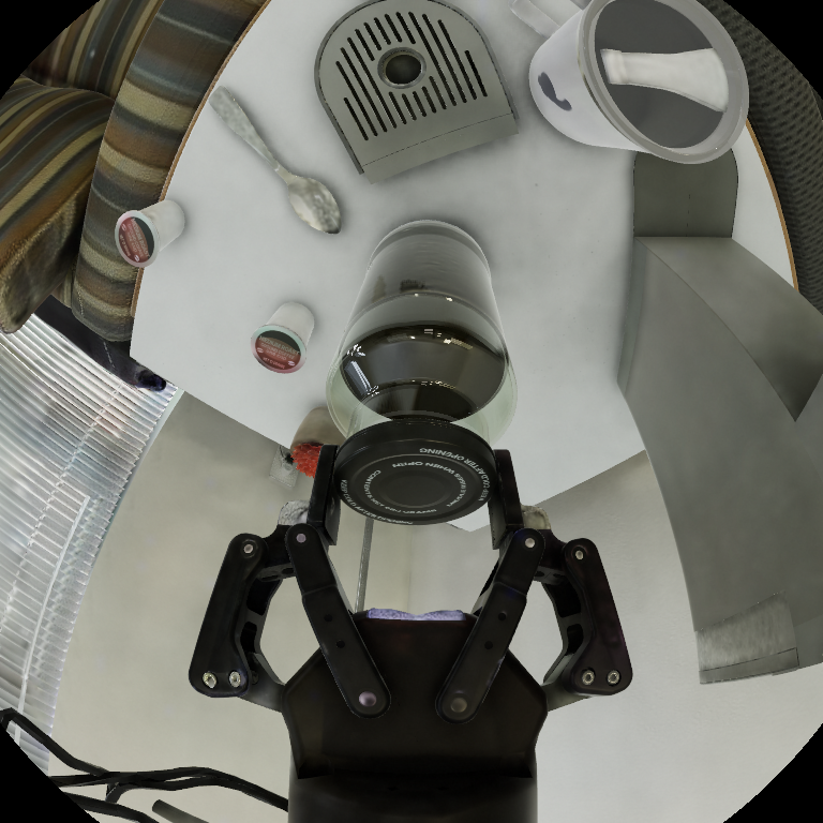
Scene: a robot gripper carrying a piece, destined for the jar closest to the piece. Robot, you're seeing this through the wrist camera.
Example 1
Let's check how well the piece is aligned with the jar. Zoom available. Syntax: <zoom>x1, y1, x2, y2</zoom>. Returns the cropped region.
<zoom>290, 370, 530, 610</zoom>
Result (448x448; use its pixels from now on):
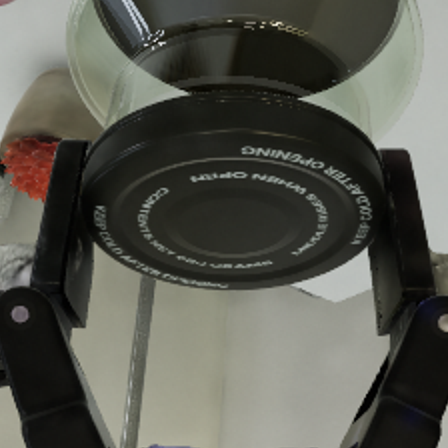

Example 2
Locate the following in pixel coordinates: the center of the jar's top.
(236, 170)

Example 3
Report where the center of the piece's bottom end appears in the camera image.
(233, 190)

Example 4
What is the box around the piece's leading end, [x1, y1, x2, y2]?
[81, 89, 383, 259]

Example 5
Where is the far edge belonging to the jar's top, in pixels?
(231, 238)

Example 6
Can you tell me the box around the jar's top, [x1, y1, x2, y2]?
[99, 75, 373, 237]

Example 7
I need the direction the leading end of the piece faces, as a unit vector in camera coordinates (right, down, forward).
[0.01, -0.73, 0.68]

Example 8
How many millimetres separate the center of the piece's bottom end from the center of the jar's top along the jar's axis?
2.2 mm

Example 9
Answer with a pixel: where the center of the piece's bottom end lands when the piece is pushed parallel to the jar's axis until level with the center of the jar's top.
(233, 182)

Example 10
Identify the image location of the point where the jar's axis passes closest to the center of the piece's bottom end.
(235, 178)

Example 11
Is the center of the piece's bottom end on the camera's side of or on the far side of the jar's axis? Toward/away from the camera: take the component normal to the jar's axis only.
far side
